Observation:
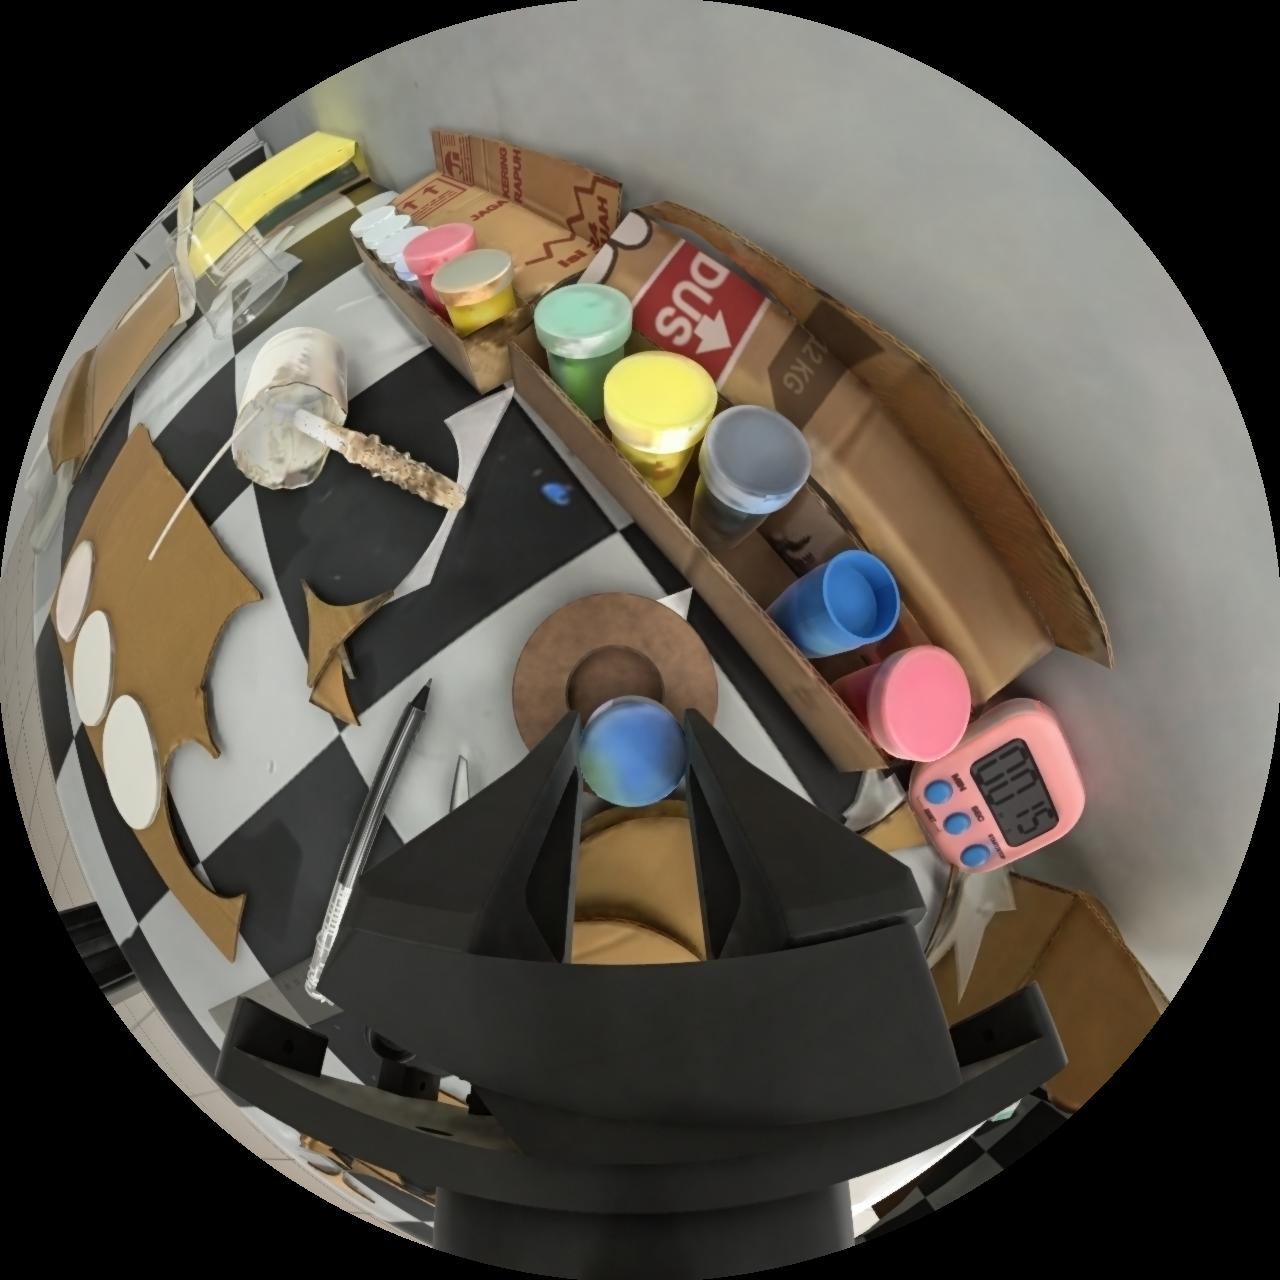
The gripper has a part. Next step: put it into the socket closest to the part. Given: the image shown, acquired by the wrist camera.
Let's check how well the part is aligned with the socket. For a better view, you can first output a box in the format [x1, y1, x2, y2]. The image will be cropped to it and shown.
[470, 550, 830, 910]
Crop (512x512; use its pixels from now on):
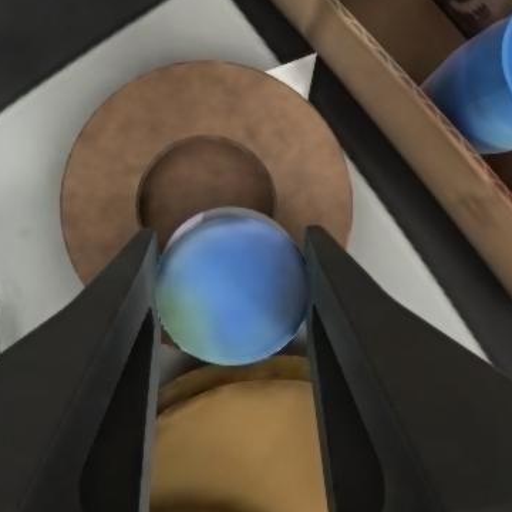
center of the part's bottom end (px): [230, 277]
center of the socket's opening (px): [206, 205]
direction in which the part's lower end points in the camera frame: [-0.05, -0.01, 1.00]
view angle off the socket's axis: 2 degrees
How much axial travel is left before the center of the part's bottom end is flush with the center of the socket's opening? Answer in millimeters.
Unclear from nearly end-on: roughly 2 to 16 mm. A side view would help.
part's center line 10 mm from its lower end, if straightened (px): [232, 282]
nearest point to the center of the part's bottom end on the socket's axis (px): [206, 204]
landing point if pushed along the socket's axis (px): [229, 275]
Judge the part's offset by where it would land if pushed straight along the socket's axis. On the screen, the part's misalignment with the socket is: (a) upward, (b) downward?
(b) downward
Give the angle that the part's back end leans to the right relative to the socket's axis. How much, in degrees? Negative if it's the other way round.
0
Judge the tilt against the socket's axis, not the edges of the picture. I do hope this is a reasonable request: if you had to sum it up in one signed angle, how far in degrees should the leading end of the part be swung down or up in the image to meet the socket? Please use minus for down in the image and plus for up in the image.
-9°
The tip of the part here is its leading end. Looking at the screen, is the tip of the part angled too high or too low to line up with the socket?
Too high
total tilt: 9 degrees
